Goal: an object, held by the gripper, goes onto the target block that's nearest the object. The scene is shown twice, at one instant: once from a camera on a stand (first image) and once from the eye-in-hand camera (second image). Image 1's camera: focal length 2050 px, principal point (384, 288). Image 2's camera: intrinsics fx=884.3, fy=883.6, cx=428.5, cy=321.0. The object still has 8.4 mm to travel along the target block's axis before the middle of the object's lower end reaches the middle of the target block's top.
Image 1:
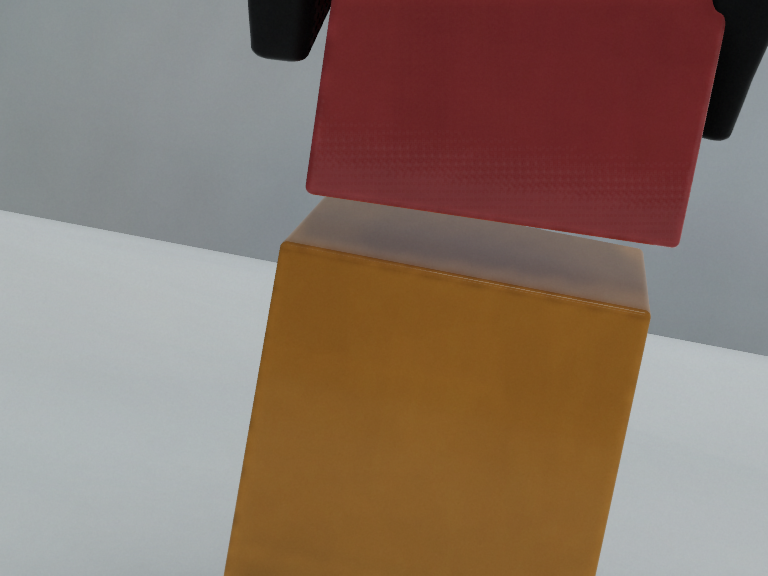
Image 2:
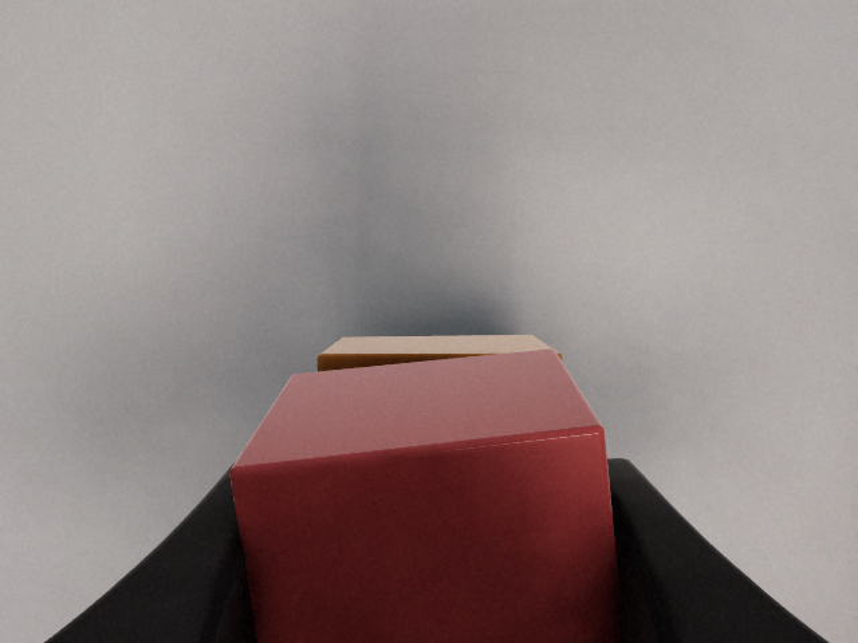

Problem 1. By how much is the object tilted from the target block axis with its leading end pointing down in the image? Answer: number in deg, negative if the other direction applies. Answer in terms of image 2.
-7

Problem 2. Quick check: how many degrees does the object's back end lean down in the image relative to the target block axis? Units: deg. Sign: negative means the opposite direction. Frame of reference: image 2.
7

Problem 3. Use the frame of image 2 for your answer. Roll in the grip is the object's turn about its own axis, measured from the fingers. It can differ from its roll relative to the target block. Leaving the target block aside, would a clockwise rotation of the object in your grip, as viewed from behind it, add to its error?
No

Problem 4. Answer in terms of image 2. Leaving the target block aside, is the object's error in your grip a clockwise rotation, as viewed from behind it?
No

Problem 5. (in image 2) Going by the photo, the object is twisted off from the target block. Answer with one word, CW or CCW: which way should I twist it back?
CW

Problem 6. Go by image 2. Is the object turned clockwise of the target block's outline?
No.
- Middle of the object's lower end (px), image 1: (486, 172)
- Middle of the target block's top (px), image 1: (476, 244)
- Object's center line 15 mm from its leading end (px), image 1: (508, 45)
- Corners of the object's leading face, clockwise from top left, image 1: (319, 103), (638, 151), (679, 252), (304, 196)
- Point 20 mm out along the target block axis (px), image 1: (508, 73)
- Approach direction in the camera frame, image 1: [-0.17, 0.96, 0.21]
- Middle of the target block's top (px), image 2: (440, 475)
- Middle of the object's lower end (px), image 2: (438, 485)
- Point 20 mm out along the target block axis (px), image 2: (442, 508)
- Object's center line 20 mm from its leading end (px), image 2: (438, 541)
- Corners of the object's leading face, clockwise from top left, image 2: (289, 374), (554, 342), (579, 591), (327, 619)
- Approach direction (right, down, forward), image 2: [0.00, -0.06, 1.00]
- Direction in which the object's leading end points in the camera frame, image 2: [0.01, -0.18, 0.98]
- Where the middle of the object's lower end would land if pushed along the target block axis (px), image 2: (437, 473)
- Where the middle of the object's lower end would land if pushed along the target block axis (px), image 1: (472, 243)

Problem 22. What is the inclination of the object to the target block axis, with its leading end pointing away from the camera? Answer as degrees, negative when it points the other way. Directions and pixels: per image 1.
7

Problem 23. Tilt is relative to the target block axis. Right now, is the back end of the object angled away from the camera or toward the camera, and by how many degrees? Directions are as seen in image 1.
Toward the camera, 7 degrees
